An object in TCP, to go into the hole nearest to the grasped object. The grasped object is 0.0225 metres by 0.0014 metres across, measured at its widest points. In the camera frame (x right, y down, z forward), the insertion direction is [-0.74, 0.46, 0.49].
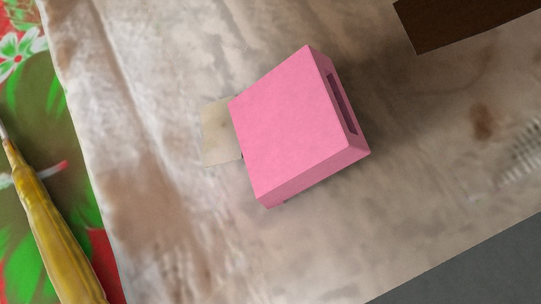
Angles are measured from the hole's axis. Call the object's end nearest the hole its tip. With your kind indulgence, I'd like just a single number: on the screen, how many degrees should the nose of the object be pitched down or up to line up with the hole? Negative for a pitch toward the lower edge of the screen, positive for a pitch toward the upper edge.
-10°

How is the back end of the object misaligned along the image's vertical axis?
Tilted down

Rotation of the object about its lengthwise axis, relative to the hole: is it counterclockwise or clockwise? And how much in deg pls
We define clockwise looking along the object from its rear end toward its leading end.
0°

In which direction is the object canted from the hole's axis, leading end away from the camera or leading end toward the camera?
toward

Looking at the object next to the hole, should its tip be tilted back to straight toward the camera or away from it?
Its tip should be tilted back away from the camera.

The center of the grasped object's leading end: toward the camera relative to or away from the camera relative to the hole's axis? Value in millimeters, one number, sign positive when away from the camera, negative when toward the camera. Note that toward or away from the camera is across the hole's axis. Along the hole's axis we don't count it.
-13

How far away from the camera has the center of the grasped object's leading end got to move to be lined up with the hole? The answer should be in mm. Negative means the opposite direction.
13

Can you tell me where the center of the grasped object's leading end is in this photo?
(404, 29)

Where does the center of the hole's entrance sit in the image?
(340, 100)

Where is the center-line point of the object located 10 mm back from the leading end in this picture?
(437, 14)

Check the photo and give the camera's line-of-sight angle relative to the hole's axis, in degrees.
71°

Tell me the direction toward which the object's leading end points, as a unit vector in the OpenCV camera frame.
[-0.89, 0.37, 0.25]

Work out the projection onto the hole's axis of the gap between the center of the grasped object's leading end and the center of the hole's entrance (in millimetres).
33 mm

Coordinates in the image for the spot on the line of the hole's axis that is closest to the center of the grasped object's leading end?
(423, 47)

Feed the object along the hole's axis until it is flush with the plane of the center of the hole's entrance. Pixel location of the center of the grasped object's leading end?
(316, 88)

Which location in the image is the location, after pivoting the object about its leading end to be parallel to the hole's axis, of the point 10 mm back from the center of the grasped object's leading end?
(434, 8)
